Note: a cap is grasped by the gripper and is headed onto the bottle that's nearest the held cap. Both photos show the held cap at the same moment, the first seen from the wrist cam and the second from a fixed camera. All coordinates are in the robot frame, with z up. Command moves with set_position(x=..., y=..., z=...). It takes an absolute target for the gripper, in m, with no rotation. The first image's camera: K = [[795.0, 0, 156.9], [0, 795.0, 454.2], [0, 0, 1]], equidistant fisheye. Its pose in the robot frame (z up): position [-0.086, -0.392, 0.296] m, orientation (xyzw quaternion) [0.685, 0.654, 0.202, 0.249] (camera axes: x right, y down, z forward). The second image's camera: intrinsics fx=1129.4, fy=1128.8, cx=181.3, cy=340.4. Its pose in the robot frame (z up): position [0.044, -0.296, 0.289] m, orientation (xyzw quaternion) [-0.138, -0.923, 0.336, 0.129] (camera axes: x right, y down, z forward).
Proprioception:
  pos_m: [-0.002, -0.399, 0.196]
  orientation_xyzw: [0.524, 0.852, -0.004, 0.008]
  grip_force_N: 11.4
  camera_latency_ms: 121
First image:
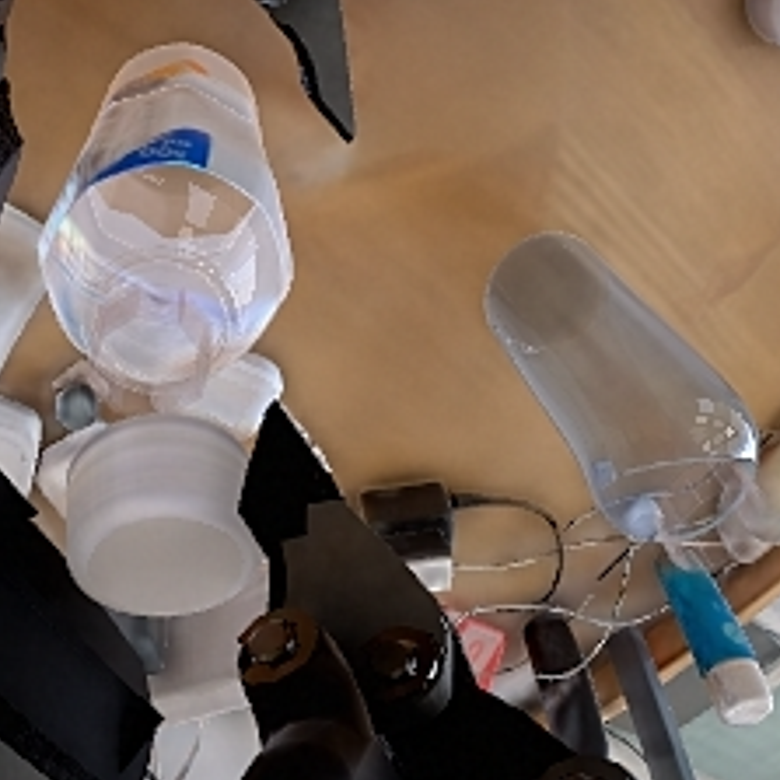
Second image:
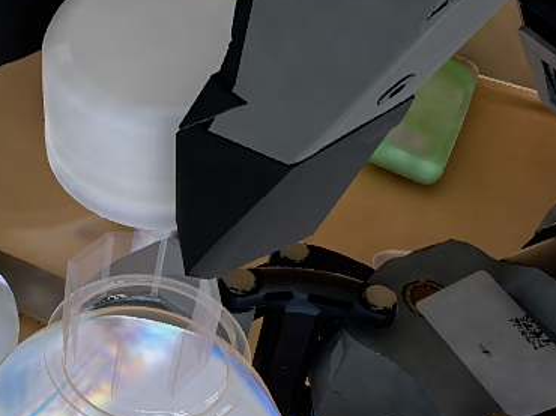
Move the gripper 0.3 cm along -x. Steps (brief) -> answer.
Now at [-0.002, -0.399, 0.196]
Move by [-0.003, 0.000, 0.000]
x: -0.002 - 0.003 = -0.005
y: -0.399 + 0.000 = -0.399
z: 0.196 + 0.000 = 0.196
Final answer: set_position(x=-0.005, y=-0.399, z=0.196)
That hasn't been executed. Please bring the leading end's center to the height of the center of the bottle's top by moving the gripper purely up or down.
set_position(x=-0.002, y=-0.399, z=0.165)
